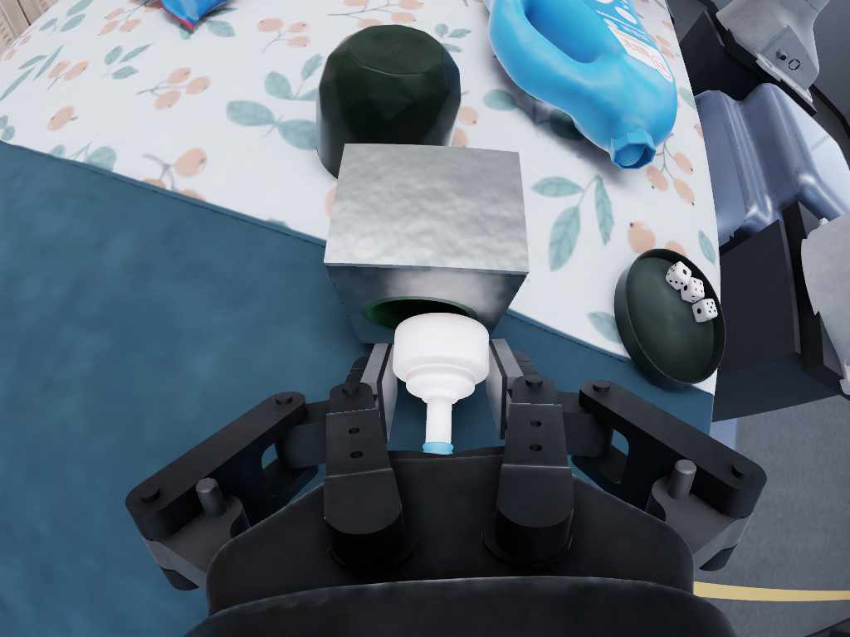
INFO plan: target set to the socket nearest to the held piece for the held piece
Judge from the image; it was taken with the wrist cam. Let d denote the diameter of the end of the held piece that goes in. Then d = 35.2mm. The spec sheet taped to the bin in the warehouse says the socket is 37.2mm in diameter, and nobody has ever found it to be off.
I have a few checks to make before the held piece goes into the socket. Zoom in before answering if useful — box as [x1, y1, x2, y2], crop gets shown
[290, 220, 570, 500]
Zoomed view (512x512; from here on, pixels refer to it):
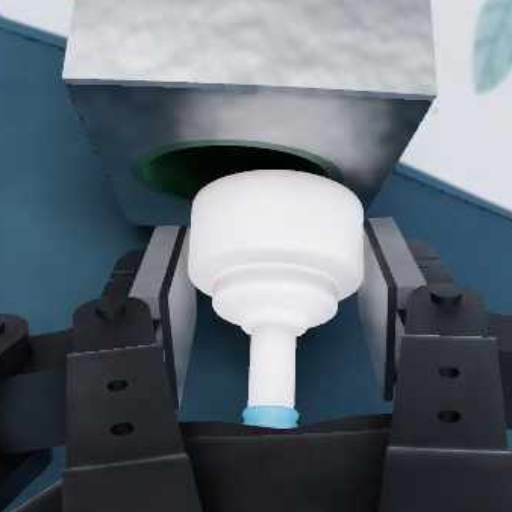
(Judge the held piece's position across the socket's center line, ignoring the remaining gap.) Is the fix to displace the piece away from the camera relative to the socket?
No
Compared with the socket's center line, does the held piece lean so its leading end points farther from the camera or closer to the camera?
farther
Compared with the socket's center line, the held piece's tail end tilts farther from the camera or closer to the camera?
closer
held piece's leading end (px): [277, 211]
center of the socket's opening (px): [237, 179]
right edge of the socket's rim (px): [329, 182]
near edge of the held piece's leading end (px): [281, 168]
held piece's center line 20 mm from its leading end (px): [274, 302]
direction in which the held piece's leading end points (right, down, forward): [0.04, -0.87, 0.50]
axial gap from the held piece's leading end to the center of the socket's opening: 5 mm
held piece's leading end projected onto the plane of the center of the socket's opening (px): [278, 190]
